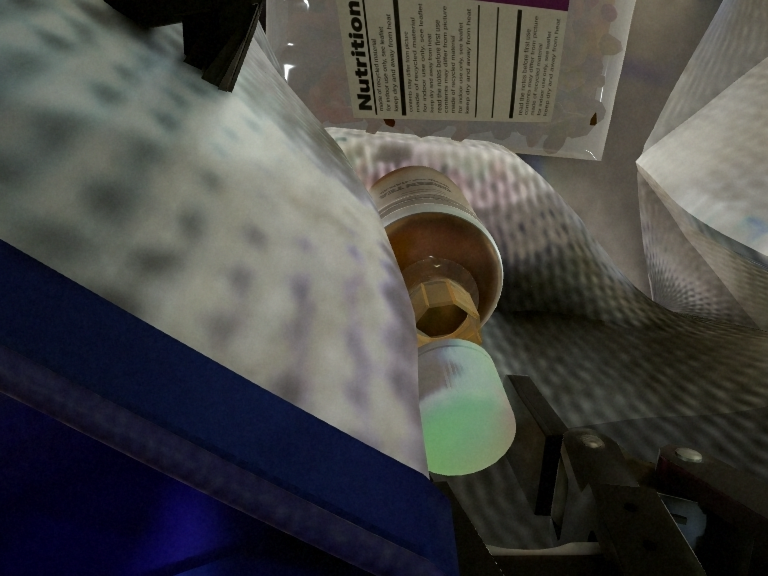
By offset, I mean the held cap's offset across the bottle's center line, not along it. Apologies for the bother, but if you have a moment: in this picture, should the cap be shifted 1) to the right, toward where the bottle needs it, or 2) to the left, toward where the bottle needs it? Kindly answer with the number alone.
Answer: 1

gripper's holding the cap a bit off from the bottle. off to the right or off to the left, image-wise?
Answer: to the left

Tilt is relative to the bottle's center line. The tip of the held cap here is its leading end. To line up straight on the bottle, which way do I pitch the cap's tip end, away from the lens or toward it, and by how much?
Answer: Away from the lens, 12°

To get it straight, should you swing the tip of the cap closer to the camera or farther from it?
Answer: farther

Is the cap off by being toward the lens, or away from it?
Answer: Away from the lens, 3.0 mm.
